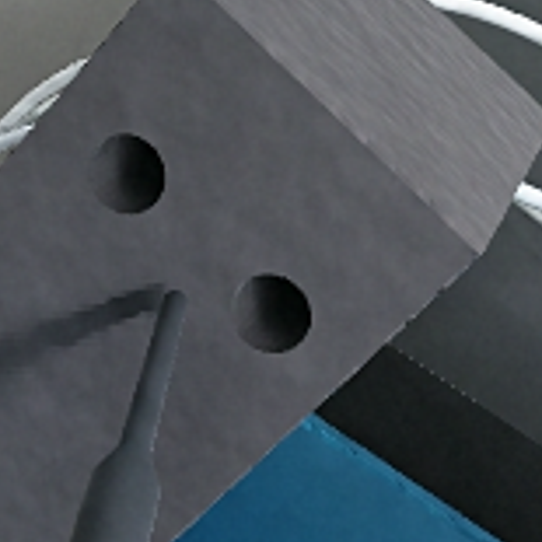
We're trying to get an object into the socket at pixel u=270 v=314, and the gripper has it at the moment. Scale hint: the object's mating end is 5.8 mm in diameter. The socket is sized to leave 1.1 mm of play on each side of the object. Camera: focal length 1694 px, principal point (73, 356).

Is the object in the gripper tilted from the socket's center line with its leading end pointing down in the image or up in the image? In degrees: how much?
up, 8°
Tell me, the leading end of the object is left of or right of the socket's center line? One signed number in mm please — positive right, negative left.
-8
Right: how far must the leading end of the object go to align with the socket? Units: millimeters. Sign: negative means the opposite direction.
+8
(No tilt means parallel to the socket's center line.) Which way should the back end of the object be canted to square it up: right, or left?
It should be canted left.
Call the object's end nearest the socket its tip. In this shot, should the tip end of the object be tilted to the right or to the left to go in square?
It should be tilted to the right.
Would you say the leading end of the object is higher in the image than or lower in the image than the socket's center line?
higher
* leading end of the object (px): (175, 301)
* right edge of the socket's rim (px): (311, 319)
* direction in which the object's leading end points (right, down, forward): [0.17, -0.47, 0.86]
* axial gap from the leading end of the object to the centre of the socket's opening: 4 mm
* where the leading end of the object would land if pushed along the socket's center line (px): (187, 289)
